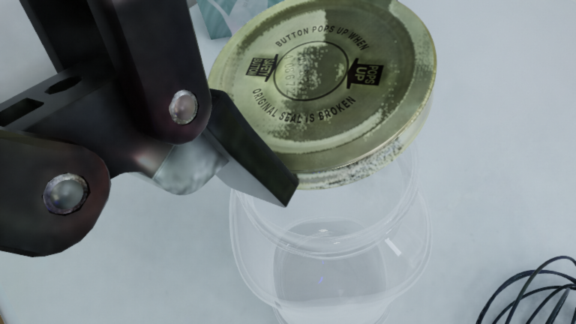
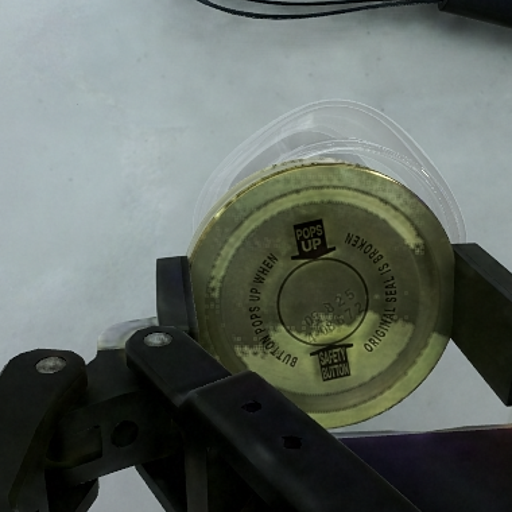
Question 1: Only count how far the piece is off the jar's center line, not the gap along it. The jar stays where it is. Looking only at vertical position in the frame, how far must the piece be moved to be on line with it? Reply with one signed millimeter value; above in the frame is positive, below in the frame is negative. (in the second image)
+7 mm

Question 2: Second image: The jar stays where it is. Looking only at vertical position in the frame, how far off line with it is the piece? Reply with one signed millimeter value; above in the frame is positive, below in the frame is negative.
-7 mm

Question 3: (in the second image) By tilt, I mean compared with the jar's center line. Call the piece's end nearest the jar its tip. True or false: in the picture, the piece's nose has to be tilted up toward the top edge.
False

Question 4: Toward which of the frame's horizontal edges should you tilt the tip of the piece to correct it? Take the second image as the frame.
Toward the bottom edge

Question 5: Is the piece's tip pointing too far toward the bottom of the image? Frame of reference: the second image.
No

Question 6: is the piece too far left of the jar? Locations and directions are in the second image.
yes

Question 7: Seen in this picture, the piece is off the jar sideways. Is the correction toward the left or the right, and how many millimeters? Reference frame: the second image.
Toward the right, 11 mm

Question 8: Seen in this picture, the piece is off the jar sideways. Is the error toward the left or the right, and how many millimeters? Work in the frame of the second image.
Toward the left, 11 mm

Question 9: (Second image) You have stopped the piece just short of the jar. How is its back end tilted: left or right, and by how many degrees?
Right, 7.5°
